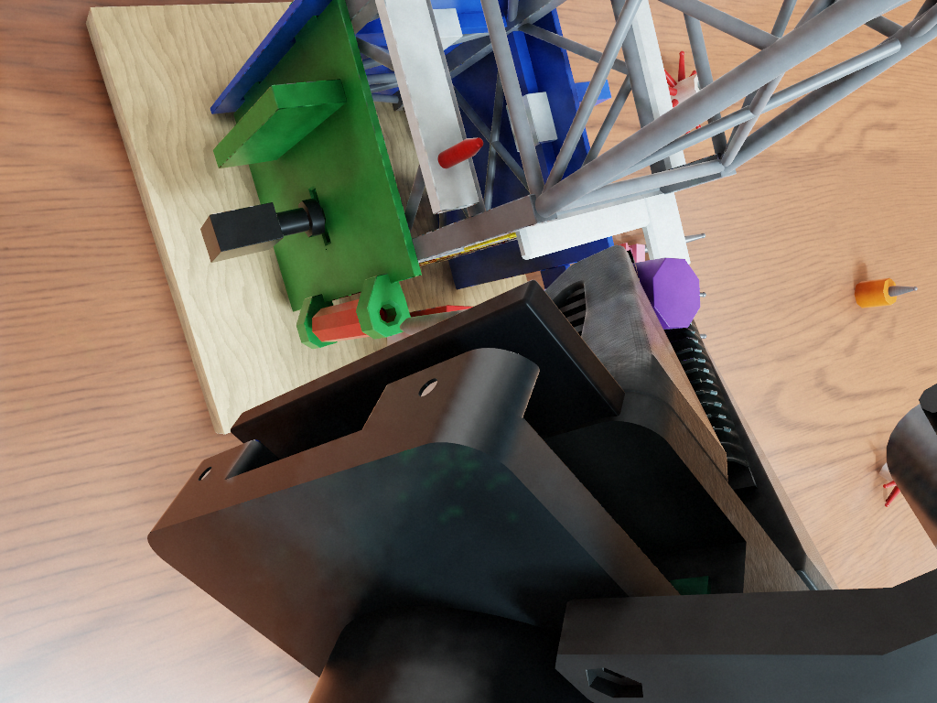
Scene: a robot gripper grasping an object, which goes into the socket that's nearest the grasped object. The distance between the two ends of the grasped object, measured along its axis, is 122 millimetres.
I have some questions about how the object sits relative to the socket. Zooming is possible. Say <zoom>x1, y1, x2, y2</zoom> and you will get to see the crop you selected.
<zoom>360, 270, 460, 370</zoom>
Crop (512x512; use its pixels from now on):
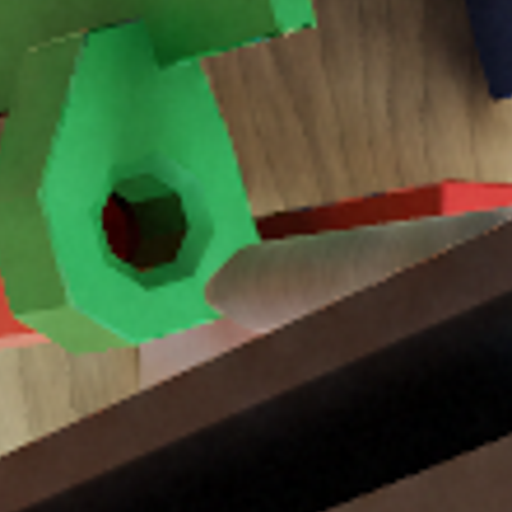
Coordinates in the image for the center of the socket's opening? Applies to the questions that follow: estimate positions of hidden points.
(152, 220)
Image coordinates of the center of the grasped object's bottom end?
(216, 292)
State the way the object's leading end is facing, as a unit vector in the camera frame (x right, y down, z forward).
[-0.56, 0.03, 0.83]
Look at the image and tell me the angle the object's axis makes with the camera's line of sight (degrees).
29.2
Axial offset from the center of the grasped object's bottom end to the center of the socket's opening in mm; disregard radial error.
7.8 mm
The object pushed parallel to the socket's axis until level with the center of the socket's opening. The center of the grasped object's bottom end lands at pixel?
(164, 301)
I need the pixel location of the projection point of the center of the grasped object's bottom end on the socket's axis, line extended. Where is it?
(204, 209)
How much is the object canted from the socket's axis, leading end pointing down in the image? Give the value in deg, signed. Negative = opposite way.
-1.2
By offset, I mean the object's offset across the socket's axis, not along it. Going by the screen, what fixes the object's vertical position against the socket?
Bring it higher
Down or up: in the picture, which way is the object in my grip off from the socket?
down
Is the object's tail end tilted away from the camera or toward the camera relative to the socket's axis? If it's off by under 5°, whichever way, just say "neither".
neither
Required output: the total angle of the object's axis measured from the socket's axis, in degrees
1.4
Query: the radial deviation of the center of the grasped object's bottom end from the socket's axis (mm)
5.8
